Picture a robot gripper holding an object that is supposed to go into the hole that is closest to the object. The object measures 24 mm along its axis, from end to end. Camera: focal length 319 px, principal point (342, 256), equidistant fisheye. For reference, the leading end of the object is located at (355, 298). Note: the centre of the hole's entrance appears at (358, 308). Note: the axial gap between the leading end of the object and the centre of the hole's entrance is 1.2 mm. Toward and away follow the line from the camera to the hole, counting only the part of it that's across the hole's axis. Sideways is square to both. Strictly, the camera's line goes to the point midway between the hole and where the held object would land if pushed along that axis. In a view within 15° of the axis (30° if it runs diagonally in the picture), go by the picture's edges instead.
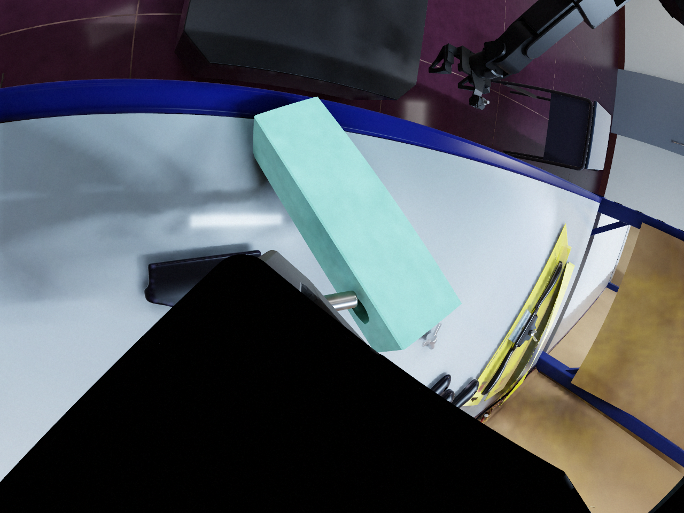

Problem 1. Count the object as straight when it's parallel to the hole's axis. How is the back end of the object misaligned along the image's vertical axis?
Tilted up

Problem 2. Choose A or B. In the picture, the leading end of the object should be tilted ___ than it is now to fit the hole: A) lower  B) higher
B

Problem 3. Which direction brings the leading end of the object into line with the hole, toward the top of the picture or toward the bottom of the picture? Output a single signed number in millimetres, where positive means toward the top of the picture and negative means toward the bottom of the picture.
-3.0

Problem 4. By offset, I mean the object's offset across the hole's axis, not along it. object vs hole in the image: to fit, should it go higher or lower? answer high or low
low

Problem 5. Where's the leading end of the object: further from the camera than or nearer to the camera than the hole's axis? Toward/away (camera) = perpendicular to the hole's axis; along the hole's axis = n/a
nearer

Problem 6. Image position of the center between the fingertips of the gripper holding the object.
(278, 277)

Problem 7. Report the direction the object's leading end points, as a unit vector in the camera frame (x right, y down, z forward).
[0.93, -0.13, 0.34]

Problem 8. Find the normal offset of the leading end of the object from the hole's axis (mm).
6.5 mm

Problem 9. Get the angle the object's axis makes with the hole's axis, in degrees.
20 deg
